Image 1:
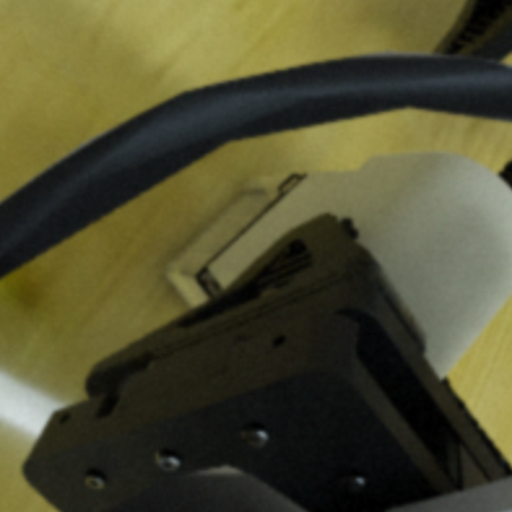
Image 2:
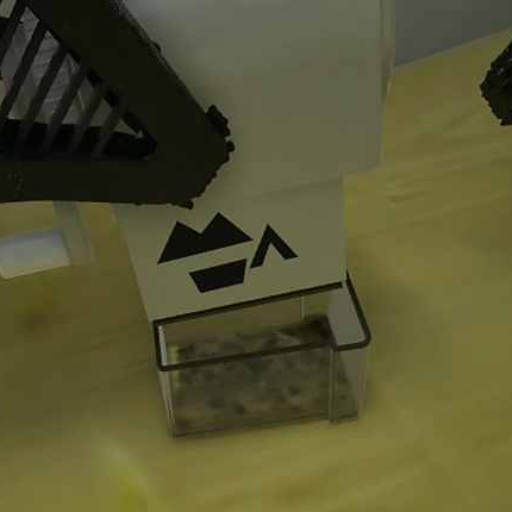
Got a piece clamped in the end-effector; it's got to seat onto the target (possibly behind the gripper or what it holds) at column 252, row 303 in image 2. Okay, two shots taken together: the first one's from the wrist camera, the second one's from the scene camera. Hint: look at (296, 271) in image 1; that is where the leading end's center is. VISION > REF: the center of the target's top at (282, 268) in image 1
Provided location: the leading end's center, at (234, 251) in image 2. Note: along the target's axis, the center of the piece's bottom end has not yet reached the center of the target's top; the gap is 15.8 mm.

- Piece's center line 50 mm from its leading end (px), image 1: (391, 289)
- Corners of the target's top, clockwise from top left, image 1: (188, 271), (298, 168), (361, 264), (265, 369)
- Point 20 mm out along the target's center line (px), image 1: (314, 273)
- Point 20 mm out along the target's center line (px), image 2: (247, 243)
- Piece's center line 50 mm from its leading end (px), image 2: (204, 61)
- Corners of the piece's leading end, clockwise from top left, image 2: (141, 222), (308, 184), (346, 287), (150, 328)
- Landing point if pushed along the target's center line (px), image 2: (239, 298)
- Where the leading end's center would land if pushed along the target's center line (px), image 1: (271, 268)
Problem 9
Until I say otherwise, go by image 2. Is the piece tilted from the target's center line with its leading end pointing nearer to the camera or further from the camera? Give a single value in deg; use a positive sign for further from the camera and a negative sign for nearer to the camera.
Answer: -0.4
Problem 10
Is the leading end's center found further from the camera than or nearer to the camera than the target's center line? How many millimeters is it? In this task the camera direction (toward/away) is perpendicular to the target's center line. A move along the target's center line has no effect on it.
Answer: Further, 2.9 mm
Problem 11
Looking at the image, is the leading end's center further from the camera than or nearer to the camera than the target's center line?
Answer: Further
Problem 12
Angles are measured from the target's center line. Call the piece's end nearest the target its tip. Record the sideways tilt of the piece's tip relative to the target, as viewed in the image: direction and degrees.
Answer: Right, 2.8°
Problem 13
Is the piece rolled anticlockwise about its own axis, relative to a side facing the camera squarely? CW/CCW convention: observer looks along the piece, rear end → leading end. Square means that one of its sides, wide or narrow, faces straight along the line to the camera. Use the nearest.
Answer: Yes
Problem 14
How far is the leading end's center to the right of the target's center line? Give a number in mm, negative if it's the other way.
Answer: -3.5
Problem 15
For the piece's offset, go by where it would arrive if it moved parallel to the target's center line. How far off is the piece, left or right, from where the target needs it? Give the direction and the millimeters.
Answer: 3.5 mm left
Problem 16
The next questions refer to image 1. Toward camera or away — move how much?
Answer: 4.5 mm away from the camera.
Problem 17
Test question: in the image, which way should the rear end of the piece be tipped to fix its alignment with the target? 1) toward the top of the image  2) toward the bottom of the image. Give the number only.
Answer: 1
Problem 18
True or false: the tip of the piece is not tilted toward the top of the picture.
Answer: False
